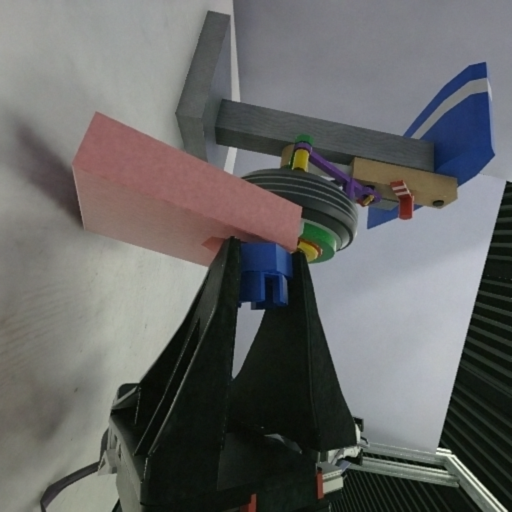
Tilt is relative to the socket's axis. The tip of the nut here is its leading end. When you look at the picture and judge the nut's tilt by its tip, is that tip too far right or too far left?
The tip is too far left.

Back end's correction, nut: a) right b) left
b

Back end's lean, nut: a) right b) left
a

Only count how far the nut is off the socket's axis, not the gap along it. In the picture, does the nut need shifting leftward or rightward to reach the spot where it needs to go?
It needs shifting leftward.

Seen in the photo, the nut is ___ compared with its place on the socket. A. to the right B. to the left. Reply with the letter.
A

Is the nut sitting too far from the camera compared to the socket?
No

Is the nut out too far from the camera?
No

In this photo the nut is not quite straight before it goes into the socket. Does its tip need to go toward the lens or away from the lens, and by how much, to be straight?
Toward the lens, 2°

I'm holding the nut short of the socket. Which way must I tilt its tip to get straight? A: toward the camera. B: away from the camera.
A

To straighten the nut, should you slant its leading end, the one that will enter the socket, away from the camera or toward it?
toward
